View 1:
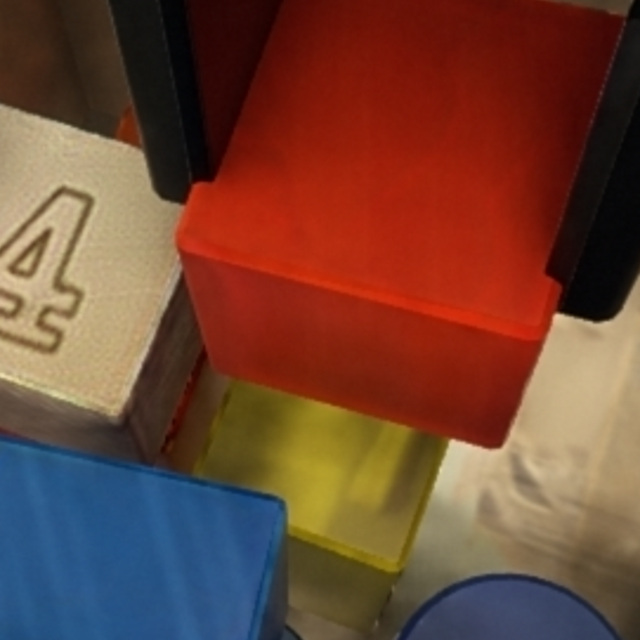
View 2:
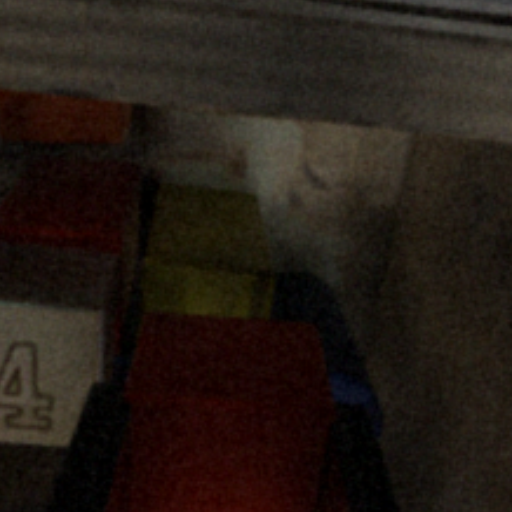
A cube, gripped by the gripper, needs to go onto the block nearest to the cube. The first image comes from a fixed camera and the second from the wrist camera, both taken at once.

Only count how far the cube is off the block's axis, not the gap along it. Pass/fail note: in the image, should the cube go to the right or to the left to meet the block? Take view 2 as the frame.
To the left
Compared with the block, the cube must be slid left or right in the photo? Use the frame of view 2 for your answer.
Left
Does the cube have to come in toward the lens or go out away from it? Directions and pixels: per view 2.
out
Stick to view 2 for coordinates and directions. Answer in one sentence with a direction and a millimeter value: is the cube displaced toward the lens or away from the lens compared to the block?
It is displaced 5.3 mm toward the lens.
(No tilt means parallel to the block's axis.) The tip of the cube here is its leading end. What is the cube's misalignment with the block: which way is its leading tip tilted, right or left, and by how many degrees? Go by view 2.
Right, 3 degrees
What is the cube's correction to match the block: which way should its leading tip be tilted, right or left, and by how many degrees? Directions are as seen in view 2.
Left, 3 degrees
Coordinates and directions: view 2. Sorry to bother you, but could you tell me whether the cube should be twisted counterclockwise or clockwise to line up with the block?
Clockwise
